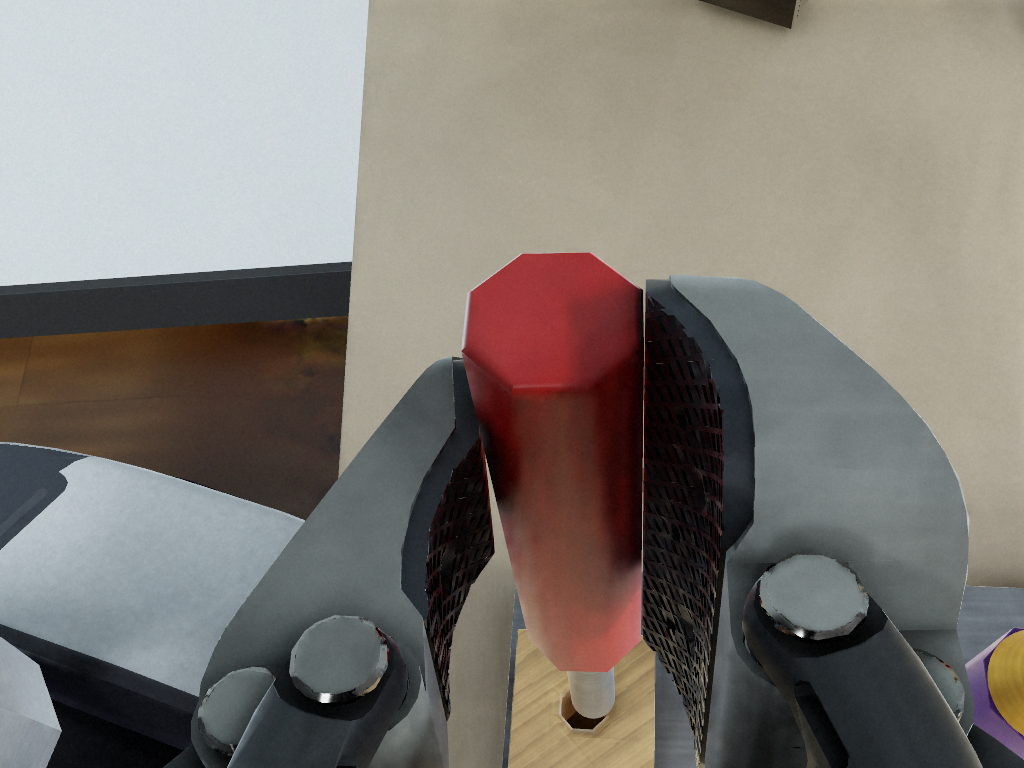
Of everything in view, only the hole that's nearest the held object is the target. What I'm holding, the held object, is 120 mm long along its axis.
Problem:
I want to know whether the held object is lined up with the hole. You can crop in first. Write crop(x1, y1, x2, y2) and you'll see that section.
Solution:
crop(500, 578, 690, 768)
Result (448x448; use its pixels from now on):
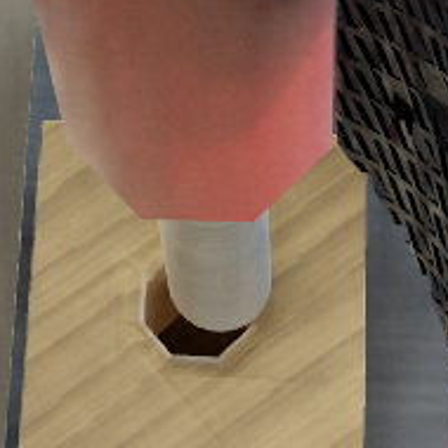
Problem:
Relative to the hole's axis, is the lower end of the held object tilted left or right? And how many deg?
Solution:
0°
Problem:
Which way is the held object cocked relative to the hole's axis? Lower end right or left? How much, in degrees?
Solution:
0°
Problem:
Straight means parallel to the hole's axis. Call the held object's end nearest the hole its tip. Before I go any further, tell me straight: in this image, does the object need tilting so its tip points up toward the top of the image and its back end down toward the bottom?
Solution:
Yes
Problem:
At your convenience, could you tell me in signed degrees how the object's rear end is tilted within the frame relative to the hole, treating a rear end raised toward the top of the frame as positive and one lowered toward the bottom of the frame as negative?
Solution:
+7°
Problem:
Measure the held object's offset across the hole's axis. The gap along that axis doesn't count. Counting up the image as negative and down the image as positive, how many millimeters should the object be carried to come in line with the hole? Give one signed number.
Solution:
-2.4 mm
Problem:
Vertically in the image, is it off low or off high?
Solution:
Low
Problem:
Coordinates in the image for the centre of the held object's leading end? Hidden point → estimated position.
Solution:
(219, 281)
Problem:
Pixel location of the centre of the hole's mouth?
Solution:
(196, 294)
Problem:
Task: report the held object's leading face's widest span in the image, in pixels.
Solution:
104
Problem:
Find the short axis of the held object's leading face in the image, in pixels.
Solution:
101
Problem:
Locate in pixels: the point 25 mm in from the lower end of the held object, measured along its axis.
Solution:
(208, 174)
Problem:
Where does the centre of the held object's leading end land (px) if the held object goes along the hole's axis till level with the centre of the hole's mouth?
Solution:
(224, 321)
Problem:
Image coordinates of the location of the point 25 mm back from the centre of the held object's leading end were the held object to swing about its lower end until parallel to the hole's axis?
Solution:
(212, 214)
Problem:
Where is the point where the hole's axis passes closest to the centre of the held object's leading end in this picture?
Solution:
(189, 252)
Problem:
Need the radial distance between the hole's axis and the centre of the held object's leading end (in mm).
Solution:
3.4
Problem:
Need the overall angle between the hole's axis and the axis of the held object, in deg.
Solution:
7
